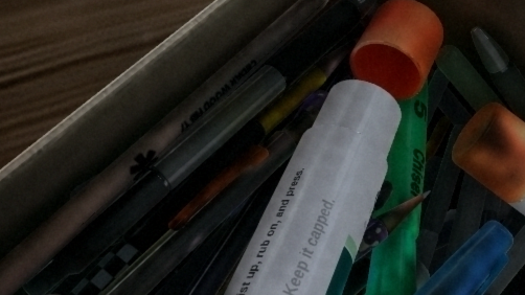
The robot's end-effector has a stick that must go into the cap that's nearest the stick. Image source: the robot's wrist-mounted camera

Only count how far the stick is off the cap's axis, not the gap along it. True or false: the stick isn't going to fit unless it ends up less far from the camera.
False
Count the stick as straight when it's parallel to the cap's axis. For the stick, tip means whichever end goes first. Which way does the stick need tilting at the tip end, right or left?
Right
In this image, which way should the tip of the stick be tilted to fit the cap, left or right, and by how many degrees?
Right, 4 degrees
